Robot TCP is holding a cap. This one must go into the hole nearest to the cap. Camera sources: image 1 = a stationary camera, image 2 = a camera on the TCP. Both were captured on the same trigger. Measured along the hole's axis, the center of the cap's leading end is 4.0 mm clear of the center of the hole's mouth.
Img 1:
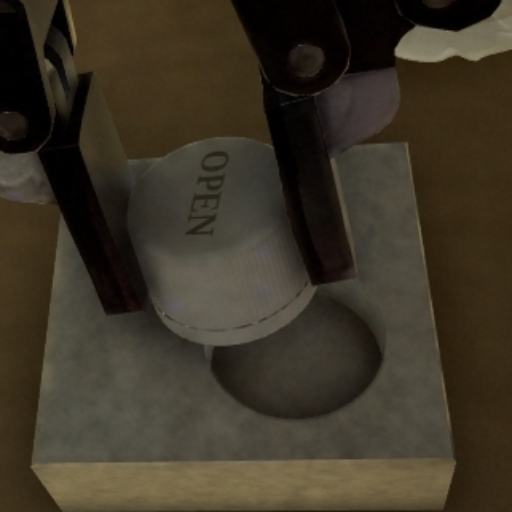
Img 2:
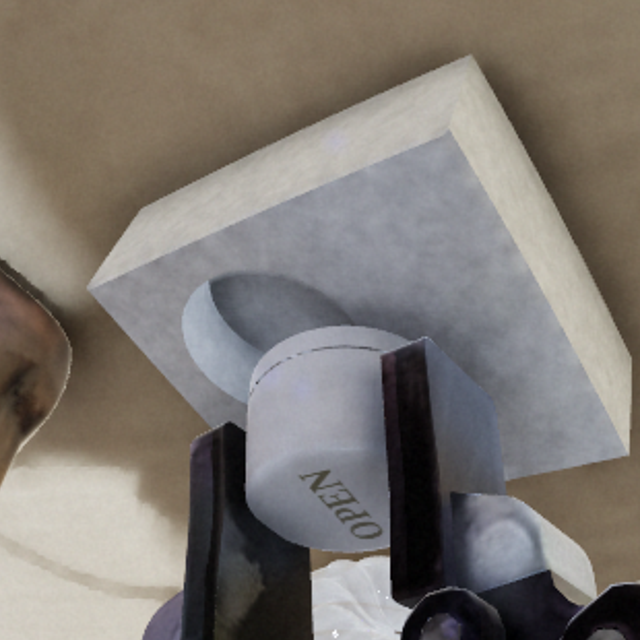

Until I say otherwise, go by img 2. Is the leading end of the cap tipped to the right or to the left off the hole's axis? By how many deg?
left, 14°

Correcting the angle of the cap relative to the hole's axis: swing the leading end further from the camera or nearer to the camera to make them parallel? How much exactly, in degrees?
further, 1°
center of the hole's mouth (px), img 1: (293, 333)
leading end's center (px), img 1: (235, 276)
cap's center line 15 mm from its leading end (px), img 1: (215, 218)
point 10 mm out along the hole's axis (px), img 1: (291, 306)
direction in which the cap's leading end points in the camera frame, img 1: [0.28, 0.72, 0.63]
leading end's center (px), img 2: (347, 392)
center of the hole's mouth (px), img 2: (272, 347)
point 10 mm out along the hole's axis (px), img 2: (253, 390)
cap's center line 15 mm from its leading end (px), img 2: (345, 470)
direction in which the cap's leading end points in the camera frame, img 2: [0.03, -0.79, 0.62]
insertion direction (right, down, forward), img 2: [0.25, -0.71, 0.66]
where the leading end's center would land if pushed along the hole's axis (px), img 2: (353, 374)
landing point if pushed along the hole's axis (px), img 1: (237, 287)
